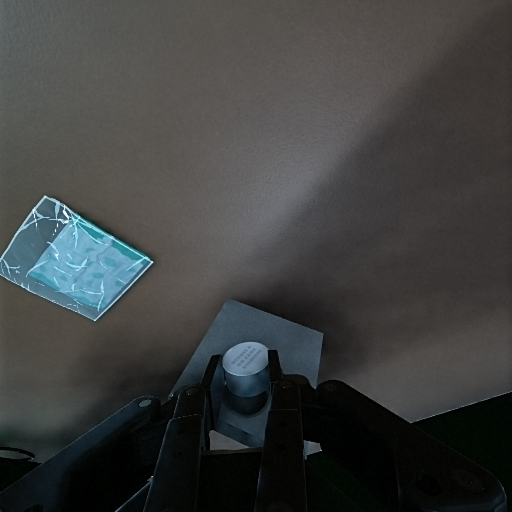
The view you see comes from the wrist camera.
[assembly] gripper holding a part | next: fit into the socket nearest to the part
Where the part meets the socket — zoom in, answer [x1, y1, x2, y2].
[200, 340, 300, 440]
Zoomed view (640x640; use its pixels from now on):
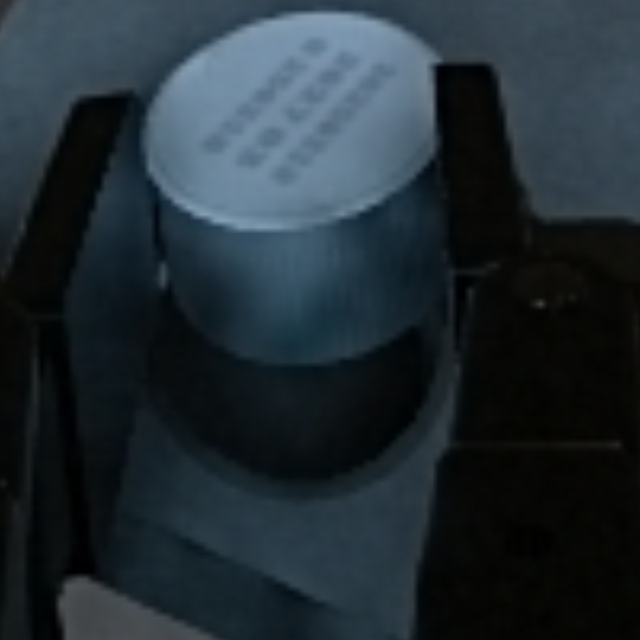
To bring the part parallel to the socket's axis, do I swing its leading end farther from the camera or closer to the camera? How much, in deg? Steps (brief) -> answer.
Leading end at [318, 237]
10 mm back along its center line: [304, 154]
If it were straight, that would be at [332, 187]
The difference has a component of 27.5 px farther from the camera
At about 9.97 px/mm, that's 27.5 / 9.97 = 2.8 mm
Its rear end leans asin(2.8 / 10) = 16° that way, so its leading end points closer to the camera
=> farther, 16°
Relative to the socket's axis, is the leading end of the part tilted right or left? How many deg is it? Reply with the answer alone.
right, 20°
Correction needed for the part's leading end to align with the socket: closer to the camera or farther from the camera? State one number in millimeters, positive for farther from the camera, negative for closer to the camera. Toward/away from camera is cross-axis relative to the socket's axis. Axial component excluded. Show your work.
Leading end at [318, 237], socket at [297, 316]
Gap along the axis ≈ 17.6 mm
Pushed straight in, it lands at [295, 317]
Its miss has a component of 1.2 px closer to the camera
Scale that way ≈ 9.75 px/mm
Offset = 1.2 / 9.75 = 0.1 mm
=> 0.1
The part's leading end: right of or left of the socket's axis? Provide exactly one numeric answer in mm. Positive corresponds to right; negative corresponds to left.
-0.2
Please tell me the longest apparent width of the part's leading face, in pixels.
303 px
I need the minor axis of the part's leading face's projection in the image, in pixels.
226 px
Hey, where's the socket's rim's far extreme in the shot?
[335, 182]
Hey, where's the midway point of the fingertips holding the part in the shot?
[310, 178]
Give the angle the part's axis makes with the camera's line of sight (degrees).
47°
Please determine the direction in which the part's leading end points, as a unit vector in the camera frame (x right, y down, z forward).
[0.12, 0.95, 0.29]
